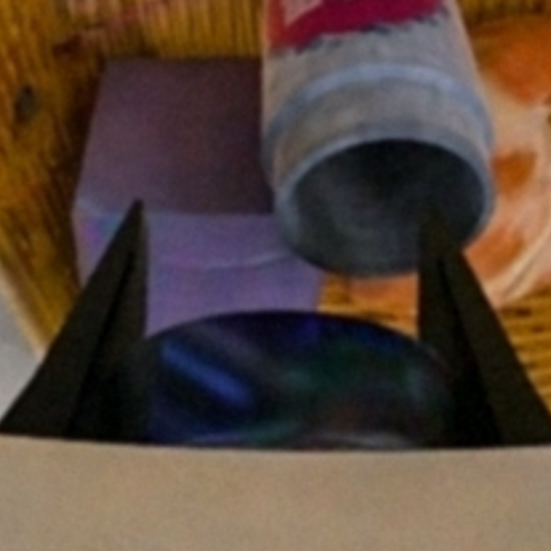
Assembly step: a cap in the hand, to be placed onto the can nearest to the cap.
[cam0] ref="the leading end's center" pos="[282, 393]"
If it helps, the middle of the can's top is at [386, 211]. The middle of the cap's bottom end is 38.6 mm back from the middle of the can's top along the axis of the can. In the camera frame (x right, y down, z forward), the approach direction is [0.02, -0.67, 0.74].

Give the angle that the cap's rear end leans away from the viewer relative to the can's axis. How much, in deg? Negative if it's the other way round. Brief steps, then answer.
Leading end at [282, 393]
10 mm back along its center line: [281, 456]
If it were straight, that would be at [282, 454]
The difference has a component of 2.3 px away from the viewer
At about 3.09 px/mm, that's 2.3 / 3.09 = 0.7 mm
Its rear end leans asin(0.7 / 10) = 4° that way, so its leading end points toward the viewer
=> 4

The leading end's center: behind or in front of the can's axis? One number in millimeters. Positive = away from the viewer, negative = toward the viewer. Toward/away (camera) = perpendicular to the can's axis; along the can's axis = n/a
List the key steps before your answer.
Leading end at [282, 393], can at [386, 211]
Gap along the axis ≈ 38.6 mm
Pushed straight on, it lands at [280, 200]
Its miss has a component of 18.4 px toward the viewer
Scale that way ≈ 3.8 px/mm
Offset = 18.4 / 3.8 = 4.8 mm
=> -4.8

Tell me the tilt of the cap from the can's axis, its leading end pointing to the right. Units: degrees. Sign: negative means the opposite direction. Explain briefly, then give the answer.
Leading end at [282, 393]
10 mm back along its center line: [281, 456]
If it were straight, that would be at [282, 454]
The difference has a component of 1.8 px to the left
At about 7.12 px/mm, that's 1.8 / 7.12 = 0.3 mm
Its rear end leans asin(0.3 / 10) = 2° that way, so its leading end points to the right
=> 2

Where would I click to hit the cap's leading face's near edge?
[264, 307]

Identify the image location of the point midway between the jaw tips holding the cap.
[284, 220]

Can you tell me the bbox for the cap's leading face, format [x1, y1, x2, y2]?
[113, 307, 450, 454]

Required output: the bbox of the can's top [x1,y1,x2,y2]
[274, 129, 496, 279]

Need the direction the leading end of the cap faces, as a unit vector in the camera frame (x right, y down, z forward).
[0.04, -0.73, 0.68]

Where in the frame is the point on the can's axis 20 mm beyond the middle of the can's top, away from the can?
[396, 302]
